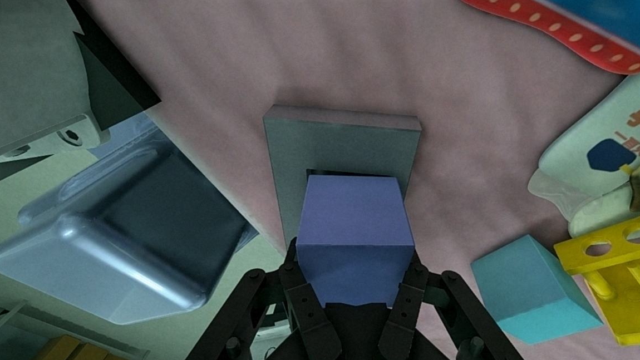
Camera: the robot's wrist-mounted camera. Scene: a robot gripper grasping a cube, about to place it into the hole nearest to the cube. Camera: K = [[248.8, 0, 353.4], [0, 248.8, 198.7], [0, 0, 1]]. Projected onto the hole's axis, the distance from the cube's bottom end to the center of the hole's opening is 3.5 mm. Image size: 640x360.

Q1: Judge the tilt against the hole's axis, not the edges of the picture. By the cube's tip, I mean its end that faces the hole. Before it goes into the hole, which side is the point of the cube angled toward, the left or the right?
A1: It's angled toward the left.

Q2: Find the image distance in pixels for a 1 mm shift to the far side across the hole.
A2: 0.9

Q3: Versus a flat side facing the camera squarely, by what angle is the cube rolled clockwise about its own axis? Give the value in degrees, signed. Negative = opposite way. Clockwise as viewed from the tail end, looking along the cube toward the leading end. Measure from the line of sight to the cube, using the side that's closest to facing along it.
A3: +4

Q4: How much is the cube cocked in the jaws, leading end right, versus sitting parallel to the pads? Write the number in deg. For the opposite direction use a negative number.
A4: 0

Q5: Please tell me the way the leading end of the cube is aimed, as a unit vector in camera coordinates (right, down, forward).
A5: [-0.03, -0.64, 0.76]

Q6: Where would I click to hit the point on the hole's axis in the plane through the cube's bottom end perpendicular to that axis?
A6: [347, 210]

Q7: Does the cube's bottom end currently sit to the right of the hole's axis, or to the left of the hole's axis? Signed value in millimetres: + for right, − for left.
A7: +3.2

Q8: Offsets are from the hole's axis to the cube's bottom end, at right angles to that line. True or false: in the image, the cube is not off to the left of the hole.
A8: True

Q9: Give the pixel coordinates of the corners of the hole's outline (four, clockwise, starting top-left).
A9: [305, 168], [394, 176], [381, 238], [310, 232]

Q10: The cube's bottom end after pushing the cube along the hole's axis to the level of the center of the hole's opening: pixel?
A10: [351, 207]

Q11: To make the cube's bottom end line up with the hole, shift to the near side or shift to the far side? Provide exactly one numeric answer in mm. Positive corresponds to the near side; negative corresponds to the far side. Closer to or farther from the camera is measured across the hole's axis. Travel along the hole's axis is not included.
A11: -0.4

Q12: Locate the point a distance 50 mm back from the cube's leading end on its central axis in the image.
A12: [352, 258]

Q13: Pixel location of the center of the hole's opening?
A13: [347, 207]

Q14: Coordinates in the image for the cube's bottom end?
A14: [351, 210]

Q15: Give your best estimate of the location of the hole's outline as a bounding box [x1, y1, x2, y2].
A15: [305, 168, 394, 238]
